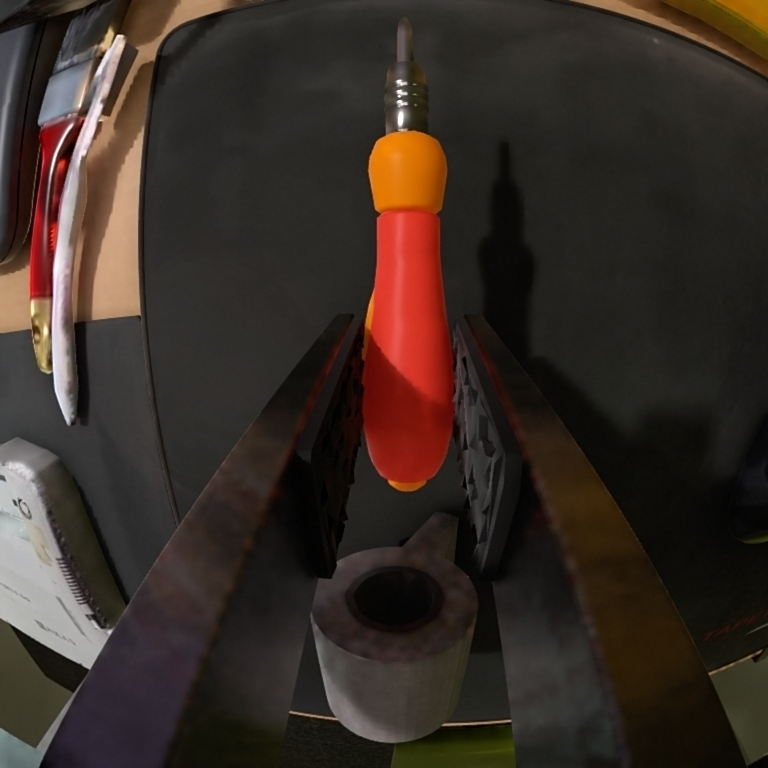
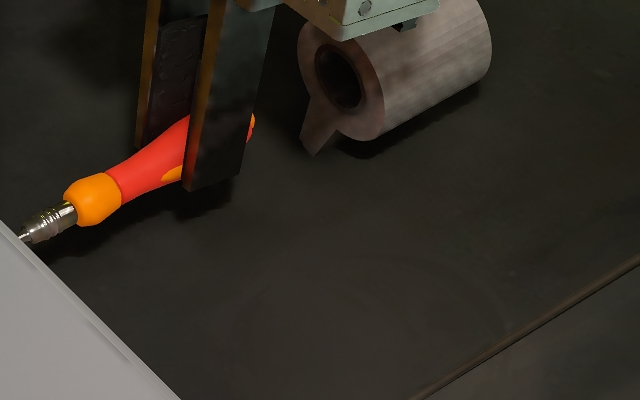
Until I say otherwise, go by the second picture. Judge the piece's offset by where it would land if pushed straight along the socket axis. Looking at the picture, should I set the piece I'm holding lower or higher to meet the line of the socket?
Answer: lower
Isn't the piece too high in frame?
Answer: Yes
